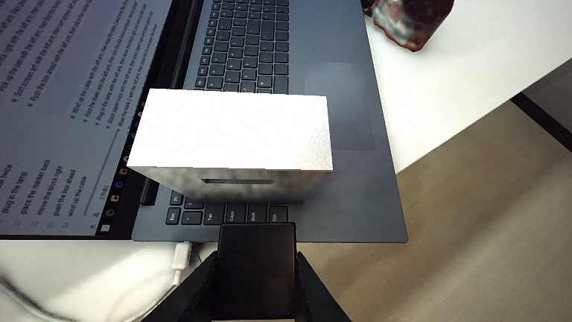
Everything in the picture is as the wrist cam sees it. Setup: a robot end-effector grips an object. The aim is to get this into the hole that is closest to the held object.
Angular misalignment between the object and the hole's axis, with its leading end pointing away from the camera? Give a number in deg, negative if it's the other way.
+3

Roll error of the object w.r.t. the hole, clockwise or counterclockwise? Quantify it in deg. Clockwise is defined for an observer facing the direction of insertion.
2° counterclockwise

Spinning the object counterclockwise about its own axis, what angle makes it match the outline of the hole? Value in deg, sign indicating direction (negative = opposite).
-2

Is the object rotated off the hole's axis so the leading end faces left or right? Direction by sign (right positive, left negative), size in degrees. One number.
0
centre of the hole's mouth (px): [239, 181]
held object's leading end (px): [259, 222]
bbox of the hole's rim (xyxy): [200, 178, 274, 184]
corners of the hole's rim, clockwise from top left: [200, 178], [274, 179], [274, 184], [205, 183]
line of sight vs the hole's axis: 75°
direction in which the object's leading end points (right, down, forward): [-0.01, -0.91, 0.41]
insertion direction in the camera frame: [0.00, -0.93, 0.36]
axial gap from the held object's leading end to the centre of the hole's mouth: 21.6 mm
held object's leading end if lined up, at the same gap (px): [235, 222]
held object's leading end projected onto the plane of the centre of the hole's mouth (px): [260, 182]
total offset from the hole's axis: 11.9 mm
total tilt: 3°
